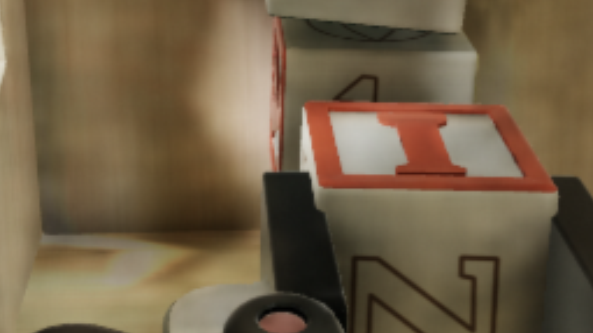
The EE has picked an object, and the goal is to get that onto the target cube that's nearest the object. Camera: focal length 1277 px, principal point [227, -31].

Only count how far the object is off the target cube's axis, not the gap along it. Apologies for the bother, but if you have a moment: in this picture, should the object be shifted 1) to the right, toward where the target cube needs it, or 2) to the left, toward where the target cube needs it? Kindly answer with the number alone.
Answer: 2

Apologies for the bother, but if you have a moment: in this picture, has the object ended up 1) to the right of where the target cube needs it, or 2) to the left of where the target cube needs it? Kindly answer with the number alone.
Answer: 1

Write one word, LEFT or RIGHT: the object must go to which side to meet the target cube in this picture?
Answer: LEFT

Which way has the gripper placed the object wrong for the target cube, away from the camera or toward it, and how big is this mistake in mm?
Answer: Away from the camera, 3.5 mm.
